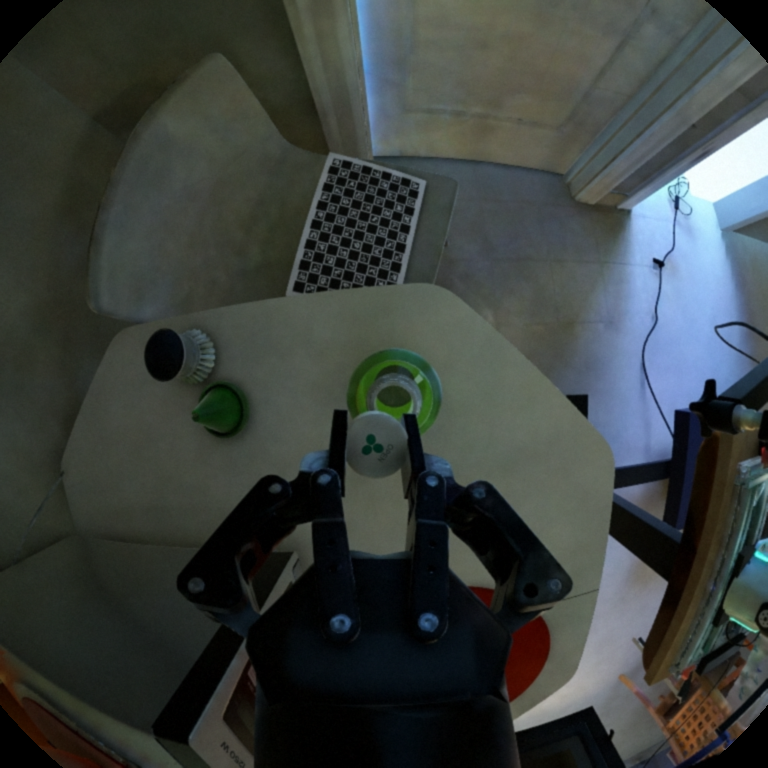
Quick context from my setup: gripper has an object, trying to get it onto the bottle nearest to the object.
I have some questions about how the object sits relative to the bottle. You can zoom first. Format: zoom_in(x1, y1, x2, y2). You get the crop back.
zoom_in(300, 330, 500, 530)
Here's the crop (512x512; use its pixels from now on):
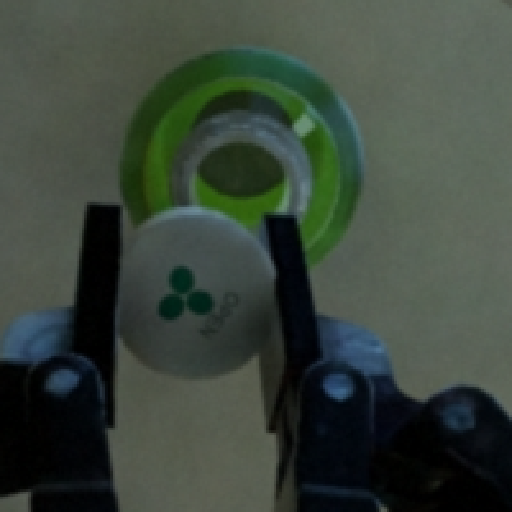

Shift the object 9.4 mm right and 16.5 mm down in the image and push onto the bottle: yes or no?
No. That move goes the wrong way. Swing the object's tail end 6.9° left and 2.2° down in the image, pivoting on its leading end. Move the object 9.4 mm right and 16.5 mm up in the image. Then guide it straight on.
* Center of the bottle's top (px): (240, 192)
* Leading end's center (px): (190, 283)
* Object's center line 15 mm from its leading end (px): (195, 298)
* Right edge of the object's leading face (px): (267, 282)
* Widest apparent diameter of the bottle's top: 123 px
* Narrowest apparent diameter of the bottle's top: 120 px
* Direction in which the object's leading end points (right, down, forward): [-0.09, 0.00, 1.00]
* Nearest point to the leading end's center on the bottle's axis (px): (239, 198)
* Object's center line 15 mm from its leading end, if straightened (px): (184, 301)
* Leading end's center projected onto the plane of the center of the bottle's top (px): (193, 272)
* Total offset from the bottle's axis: 19.0 mm
